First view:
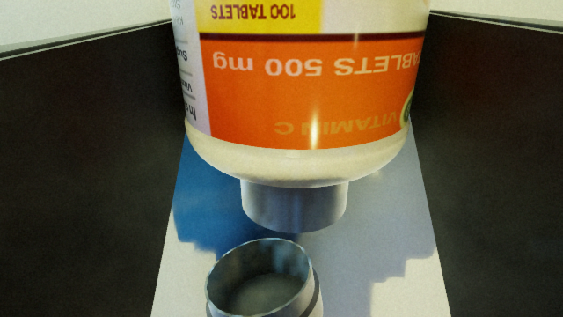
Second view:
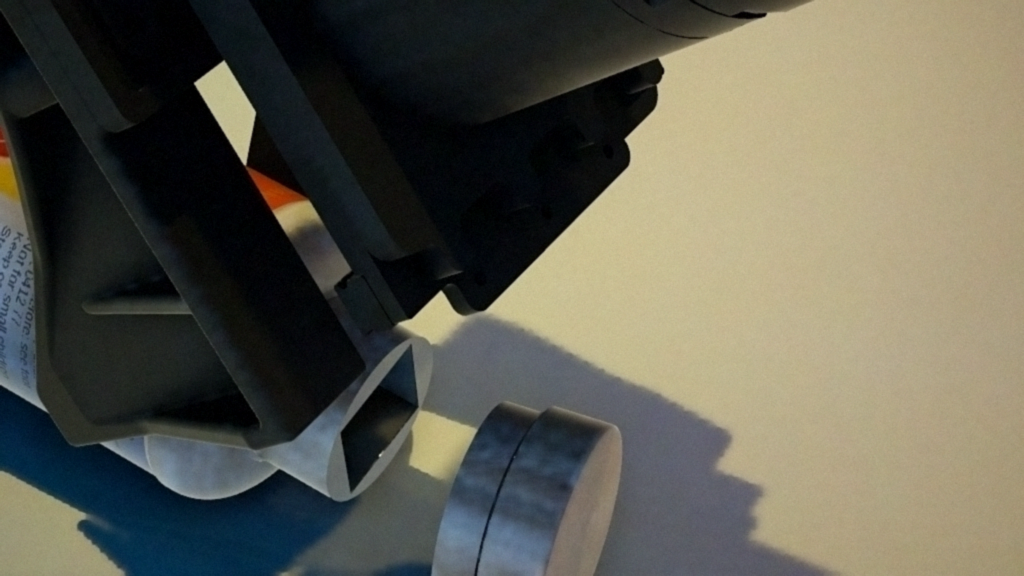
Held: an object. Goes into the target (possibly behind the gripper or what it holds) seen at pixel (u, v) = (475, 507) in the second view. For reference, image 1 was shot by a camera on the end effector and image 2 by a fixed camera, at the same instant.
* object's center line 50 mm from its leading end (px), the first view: (297, 20)
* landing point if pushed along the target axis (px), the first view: (304, 261)
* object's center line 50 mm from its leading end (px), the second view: (152, 291)
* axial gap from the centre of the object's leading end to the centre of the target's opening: 24.2 mm

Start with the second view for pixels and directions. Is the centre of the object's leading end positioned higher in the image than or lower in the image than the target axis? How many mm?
higher, 9.1 mm

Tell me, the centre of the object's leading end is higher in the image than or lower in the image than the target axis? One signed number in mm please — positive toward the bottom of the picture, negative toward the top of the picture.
-9.1
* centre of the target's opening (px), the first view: (258, 271)
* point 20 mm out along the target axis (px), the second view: (364, 471)

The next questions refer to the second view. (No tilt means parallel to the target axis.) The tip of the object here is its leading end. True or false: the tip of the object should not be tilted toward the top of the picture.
False

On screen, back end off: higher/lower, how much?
Higher, 10.7°

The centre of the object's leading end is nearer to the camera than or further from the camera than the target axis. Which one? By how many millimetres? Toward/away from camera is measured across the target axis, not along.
further, 13.3 mm

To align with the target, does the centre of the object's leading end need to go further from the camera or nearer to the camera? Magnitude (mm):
nearer, 13.3 mm

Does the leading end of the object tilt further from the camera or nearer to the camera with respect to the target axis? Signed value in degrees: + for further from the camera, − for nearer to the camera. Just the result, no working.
-3.5
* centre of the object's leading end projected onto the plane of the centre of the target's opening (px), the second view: (510, 461)
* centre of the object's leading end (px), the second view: (380, 419)
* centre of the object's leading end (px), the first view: (293, 198)

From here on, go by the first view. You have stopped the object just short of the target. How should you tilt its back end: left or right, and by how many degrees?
Left, 8.7°

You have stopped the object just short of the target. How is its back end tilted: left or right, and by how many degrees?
Right, 8.7°

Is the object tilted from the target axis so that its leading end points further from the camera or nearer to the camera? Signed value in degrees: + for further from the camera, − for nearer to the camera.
7.2
